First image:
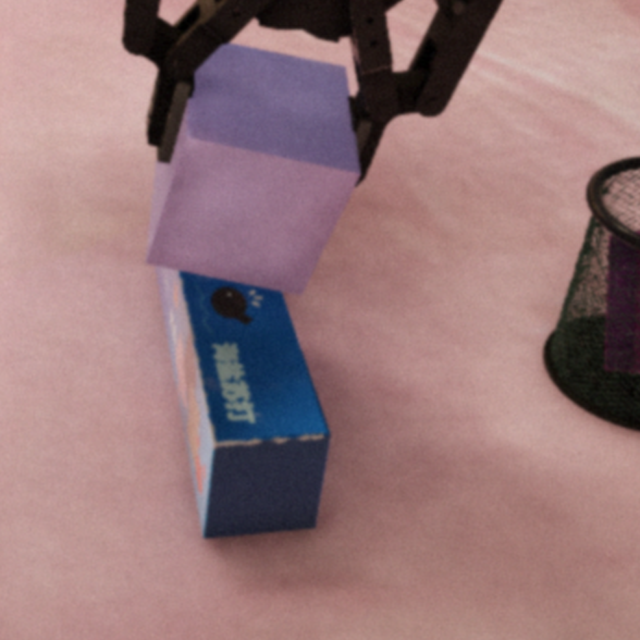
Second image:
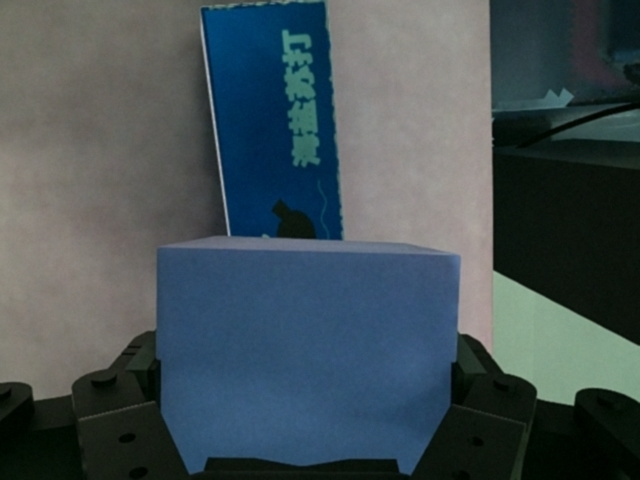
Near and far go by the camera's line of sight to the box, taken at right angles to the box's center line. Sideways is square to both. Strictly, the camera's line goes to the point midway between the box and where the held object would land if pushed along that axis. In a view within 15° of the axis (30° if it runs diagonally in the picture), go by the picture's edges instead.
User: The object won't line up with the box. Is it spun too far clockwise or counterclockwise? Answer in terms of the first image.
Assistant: It's spun 8° too far clockwise.
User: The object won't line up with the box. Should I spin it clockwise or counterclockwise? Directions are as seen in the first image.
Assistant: Spin it 8° counterclockwise.
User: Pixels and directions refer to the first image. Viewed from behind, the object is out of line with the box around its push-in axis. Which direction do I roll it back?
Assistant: Counterclockwise
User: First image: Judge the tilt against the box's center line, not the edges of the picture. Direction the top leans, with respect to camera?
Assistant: Toward the camera.
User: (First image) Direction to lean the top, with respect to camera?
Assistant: Away from the camera.
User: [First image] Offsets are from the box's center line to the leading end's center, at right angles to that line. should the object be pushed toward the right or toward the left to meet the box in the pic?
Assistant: toward the right
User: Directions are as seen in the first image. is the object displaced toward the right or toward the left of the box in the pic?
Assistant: toward the left
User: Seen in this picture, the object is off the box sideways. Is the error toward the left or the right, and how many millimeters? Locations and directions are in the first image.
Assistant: Toward the left, 2.9 mm
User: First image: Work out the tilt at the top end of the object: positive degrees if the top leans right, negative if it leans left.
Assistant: +13°
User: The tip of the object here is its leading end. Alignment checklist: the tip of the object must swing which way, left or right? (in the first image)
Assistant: right
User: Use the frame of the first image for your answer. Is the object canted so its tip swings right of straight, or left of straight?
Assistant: Left
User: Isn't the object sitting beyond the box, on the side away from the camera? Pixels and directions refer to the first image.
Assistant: Yes
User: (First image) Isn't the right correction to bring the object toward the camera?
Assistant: Yes
